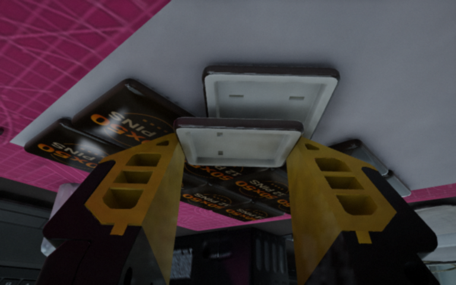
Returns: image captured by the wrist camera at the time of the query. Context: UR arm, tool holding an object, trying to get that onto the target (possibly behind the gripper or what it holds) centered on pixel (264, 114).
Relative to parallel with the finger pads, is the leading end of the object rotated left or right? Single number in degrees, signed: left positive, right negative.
0
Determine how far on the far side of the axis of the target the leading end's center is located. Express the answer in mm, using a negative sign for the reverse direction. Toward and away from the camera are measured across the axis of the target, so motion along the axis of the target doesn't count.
12.3
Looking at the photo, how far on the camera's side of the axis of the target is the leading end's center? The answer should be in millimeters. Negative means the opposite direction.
-12.3
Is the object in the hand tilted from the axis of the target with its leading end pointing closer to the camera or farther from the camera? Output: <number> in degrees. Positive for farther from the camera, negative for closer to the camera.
-7
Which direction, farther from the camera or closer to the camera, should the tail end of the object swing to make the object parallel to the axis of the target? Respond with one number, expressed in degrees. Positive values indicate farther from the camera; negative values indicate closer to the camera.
-7
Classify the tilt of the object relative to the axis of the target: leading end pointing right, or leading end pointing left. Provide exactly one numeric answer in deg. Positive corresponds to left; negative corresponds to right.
0
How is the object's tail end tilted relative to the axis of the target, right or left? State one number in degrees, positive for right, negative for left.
0
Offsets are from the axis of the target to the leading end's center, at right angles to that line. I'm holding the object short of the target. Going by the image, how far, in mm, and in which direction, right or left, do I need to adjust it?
12.3 mm, right
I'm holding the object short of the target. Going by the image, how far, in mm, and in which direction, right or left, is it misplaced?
12.3 mm, left
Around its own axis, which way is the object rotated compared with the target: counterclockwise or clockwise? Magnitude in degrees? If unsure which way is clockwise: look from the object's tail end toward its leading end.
1° clockwise
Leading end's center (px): x=236, y=138
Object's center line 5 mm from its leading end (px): x=236, y=148
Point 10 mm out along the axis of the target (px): x=265, y=134
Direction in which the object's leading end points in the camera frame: [0.02, -0.93, 0.36]
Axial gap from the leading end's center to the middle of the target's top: 4.6 mm
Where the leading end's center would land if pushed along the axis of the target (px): x=236, y=129
